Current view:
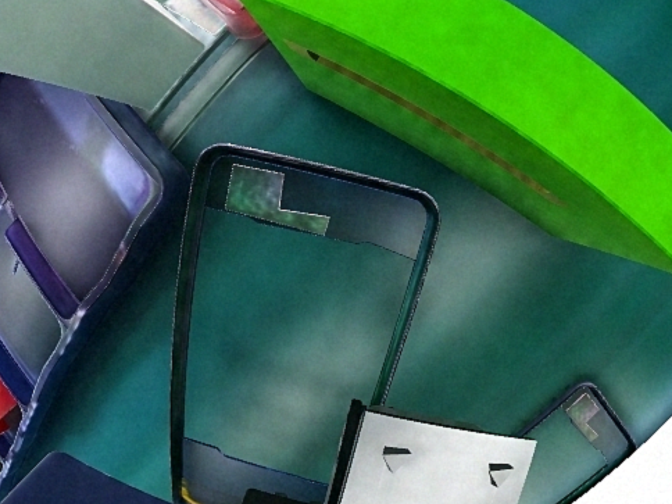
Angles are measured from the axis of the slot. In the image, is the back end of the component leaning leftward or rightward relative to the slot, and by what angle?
Rightward, 16°
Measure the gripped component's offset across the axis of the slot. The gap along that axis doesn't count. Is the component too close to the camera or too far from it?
Too far
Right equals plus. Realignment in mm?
20.3 mm
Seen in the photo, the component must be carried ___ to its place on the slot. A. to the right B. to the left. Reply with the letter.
A
